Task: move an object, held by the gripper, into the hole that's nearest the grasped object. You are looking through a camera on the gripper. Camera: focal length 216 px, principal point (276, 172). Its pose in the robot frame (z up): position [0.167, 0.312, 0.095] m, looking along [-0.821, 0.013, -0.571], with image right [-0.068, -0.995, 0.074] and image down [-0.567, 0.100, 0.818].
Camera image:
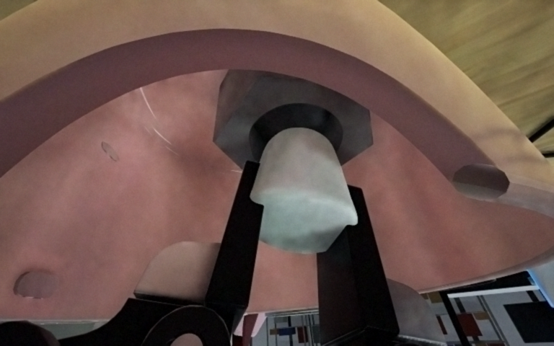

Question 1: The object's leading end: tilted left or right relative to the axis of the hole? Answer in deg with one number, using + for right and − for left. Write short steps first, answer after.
Leading end at (299, 160)
20 mm back along its center line: (298, 202)
If it were straight, that would be at (307, 211)
The difference has a component of 7.2 px left
At about 3.37 px/mm, that's 7.2 / 3.37 = 2.1 mm
Its tail end leans asin(2.1 / 20) = 6° that way, so its leading end points right
=> 6
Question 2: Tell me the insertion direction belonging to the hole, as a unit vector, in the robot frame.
[0.00, 0.00, -1.00]
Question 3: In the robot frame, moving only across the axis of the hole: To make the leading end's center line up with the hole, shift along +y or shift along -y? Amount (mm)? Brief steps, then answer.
Move right ≈ 0.2 mm, along [0.12, -0.99, 0.00]
Move to the far side ≈ -2.9 mm, along [-0.99, -0.12, 0.00]
y: 0.2 × -0.99 + -2.9 × -0.12 = 0.1 mm
=> +y, 0.1 mm
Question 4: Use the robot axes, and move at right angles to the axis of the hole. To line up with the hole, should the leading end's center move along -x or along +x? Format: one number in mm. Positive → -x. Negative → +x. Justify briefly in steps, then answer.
Move right ≈ 0.2 mm, along [0.12, -0.99, 0.00]
Move to the far side ≈ -2.9 mm, along [-0.99, -0.12, 0.00]
x: 0.2 × 0.12 + -2.9 × -0.99 = 2.9 mm
=> -2.9
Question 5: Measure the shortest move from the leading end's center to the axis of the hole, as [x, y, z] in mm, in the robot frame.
[2.9, 0.1, 0.0]
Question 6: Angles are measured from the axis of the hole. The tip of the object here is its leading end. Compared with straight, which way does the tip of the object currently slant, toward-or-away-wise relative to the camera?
Away from the camera
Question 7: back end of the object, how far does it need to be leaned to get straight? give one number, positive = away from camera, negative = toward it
+16°
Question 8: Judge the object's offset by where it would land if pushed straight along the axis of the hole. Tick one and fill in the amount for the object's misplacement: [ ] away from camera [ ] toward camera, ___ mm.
Away from camera, 2.9 mm
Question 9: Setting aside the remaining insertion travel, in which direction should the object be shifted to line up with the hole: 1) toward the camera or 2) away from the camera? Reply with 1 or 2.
1
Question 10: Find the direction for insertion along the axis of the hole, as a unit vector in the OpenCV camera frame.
[-0.07, -0.82, 0.57]
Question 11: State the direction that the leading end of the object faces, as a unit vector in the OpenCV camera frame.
[0.08, -0.65, 0.76]
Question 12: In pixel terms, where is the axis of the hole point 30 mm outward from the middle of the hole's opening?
(310, 222)
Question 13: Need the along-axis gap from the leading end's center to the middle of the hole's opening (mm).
5.4 mm
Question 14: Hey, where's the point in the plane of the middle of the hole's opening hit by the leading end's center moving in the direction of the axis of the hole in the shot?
(297, 149)
